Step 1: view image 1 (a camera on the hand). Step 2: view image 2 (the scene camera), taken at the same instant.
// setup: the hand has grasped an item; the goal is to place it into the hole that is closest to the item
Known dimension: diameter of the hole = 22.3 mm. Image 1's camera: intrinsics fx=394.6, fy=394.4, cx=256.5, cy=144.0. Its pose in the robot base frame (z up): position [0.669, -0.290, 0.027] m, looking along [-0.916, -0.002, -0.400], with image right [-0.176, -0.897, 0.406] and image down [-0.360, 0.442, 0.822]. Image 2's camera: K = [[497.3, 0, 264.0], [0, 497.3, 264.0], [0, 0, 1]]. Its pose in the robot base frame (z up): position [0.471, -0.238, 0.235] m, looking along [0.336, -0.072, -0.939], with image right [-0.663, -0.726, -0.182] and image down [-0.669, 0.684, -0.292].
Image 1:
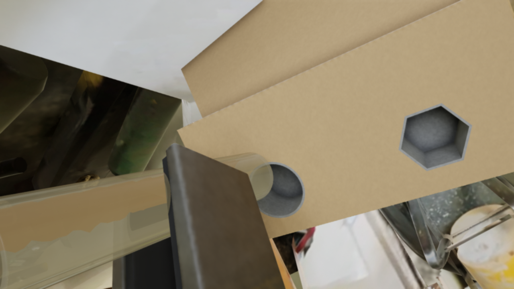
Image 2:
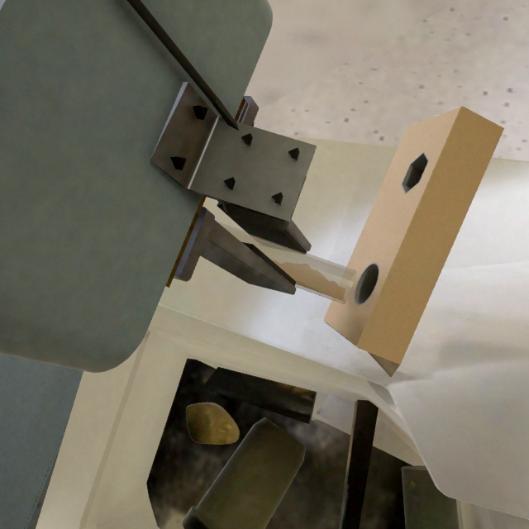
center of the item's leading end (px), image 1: [251, 176]
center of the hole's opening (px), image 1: [275, 190]
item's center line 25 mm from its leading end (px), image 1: [216, 186]
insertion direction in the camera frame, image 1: [0.32, -0.28, 0.90]
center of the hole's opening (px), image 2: [366, 283]
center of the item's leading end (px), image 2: [350, 287]
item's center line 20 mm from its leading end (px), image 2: [314, 274]
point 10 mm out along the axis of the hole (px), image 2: [349, 276]
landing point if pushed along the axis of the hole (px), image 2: [356, 289]
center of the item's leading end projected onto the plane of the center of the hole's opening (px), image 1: [254, 173]
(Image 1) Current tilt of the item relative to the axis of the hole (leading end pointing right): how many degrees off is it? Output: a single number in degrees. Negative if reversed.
9
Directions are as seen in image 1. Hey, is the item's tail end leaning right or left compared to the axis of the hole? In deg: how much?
9 degrees left
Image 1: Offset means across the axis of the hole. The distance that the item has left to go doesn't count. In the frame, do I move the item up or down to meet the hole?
down
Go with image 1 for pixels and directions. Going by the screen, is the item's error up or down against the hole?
The error is up on the screen.
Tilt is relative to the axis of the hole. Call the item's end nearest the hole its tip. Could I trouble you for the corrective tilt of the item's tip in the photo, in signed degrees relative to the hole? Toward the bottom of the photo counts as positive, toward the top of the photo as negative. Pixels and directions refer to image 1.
-11°
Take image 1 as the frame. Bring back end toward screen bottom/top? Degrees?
Toward screen bottom, 11°
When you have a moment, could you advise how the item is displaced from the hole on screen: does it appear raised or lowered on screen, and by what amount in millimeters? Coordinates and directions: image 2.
Lowered, 5.1 mm
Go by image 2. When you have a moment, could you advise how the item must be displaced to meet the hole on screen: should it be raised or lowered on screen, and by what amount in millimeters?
Raised, 5.1 mm
